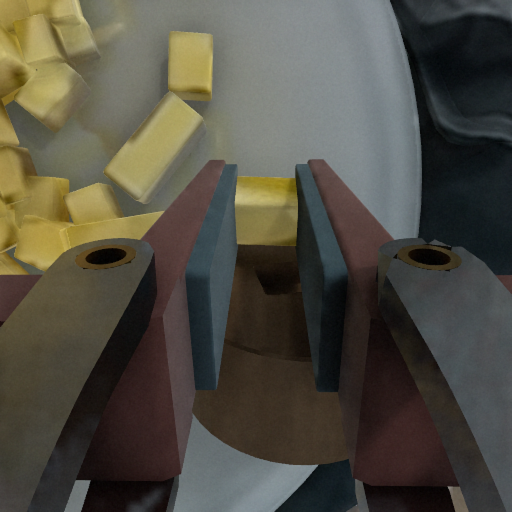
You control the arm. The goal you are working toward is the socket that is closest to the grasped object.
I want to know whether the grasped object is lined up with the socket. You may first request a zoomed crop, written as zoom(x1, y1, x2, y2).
zoom(150, 130, 460, 440)
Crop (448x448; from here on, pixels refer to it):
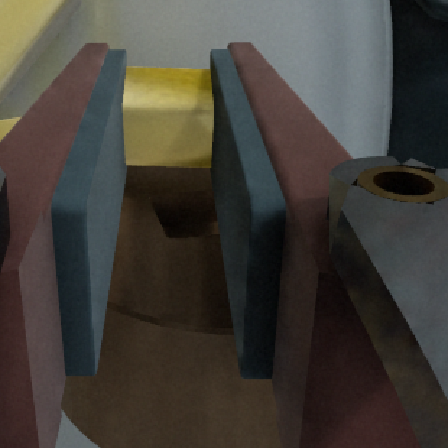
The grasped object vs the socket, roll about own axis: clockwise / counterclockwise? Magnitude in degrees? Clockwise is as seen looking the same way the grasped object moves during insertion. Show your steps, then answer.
Across its leading end, its midline runs from (105, 143) to (218, 146)
Matched to the socket, that would run from (106, 151) to (215, 138)
So it's rolled about 15° clockwise
Answer: clockwise, 15 degrees
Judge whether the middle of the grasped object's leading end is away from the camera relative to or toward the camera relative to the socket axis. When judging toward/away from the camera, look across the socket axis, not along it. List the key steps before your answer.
Leading end at (162, 144), socket at (216, 210)
Gap along the axis ≈ 9.8 mm
Pushed straight in, it lands at (160, 193)
Its miss has a component of 13.2 px away from the camera
Scale that way ≈ 2.79 px/mm
Offset = 13.2 / 2.79 = 4.7 mm
Answer: away
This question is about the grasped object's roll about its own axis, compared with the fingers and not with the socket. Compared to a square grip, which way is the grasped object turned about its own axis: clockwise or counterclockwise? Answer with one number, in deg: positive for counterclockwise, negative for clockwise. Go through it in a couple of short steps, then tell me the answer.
Across its leading end, its midline runs from (105, 143) to (218, 146)
Square in the fingers, that would run from (105, 143) to (218, 146)
So it's rolled about 0°
Answer: 0
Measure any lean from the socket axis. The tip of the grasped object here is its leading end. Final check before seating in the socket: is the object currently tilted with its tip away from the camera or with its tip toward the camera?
It is tilted with its tip 12° away from the camera.
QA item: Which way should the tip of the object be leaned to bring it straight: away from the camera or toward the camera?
The tip should be leaned 12° toward the camera.
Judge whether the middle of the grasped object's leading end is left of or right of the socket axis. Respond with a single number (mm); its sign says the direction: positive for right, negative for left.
-10.0
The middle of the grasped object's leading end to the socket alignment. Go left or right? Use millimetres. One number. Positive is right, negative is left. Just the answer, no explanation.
10.0
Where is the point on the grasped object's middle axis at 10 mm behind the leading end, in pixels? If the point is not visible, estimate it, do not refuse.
(164, 96)
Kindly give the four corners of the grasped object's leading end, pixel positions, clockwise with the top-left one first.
(108, 121), (216, 125), (220, 170), (102, 166)
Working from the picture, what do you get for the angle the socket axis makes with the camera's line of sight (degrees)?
60 degrees
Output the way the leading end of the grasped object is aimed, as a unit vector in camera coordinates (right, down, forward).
[-0.03, 0.77, 0.64]
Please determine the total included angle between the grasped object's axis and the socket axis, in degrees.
12 degrees
